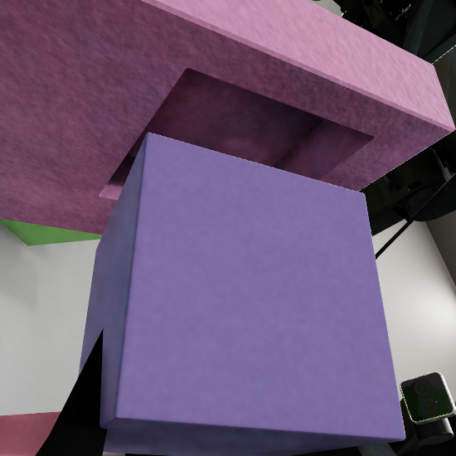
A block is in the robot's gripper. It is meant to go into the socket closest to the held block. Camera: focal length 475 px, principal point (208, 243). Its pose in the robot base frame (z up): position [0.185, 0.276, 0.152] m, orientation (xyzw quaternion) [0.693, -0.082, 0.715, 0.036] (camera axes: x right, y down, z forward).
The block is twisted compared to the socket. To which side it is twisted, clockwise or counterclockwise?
Counterclockwise
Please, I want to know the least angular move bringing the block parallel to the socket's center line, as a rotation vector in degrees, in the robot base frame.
[-4, 3, 5]
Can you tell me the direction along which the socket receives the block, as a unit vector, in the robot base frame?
[0.55, 0.83, 0.00]
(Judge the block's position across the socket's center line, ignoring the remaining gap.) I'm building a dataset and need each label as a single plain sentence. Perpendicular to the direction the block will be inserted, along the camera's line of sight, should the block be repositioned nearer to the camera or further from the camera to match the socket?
It should be repositioned further from the camera.
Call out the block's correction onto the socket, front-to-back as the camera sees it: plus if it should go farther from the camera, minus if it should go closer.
+5 mm
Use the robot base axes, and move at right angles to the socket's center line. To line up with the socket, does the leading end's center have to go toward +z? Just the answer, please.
Yes
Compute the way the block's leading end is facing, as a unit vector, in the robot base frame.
[0.62, 0.78, 0.09]
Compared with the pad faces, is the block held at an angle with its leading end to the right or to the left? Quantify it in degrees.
0°
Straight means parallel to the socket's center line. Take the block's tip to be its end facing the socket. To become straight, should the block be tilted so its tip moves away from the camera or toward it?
It should be tilted so its tip moves toward the camera.
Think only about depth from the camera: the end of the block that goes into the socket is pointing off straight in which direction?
Away from the camera
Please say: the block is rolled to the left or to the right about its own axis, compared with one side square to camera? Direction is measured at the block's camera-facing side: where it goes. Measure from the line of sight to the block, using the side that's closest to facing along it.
Right
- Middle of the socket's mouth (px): (230, 169)
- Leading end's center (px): (219, 224)
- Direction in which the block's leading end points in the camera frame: [0.02, -0.87, 0.48]
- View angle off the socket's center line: 57°
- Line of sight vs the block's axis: 59°
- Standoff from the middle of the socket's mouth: 21 mm
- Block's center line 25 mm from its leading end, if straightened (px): (226, 307)
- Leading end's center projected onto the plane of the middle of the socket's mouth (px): (213, 162)
